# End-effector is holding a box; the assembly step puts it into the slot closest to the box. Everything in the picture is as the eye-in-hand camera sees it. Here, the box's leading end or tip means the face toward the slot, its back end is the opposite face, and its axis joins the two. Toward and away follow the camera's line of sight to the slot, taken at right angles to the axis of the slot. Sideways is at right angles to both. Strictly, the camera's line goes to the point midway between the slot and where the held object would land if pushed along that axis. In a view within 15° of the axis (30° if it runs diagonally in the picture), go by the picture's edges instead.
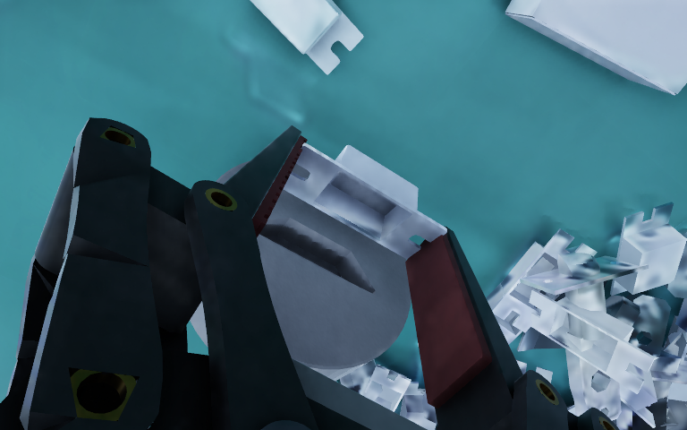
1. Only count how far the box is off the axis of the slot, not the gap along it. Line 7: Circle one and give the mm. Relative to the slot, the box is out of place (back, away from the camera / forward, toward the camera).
Back, away from the camera, 7.1 mm
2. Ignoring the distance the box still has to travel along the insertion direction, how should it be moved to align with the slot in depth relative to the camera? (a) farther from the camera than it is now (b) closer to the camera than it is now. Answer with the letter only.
b
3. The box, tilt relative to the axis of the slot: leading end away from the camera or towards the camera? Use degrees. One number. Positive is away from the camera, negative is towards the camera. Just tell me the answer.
+1
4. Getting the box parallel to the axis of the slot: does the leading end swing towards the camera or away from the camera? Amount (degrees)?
towards, 1°
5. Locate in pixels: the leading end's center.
(348, 212)
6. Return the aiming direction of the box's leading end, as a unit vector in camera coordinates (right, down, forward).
[-0.49, 0.54, 0.68]
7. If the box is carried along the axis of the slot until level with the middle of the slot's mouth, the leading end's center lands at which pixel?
(324, 238)
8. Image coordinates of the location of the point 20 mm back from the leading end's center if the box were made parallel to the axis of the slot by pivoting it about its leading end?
(375, 182)
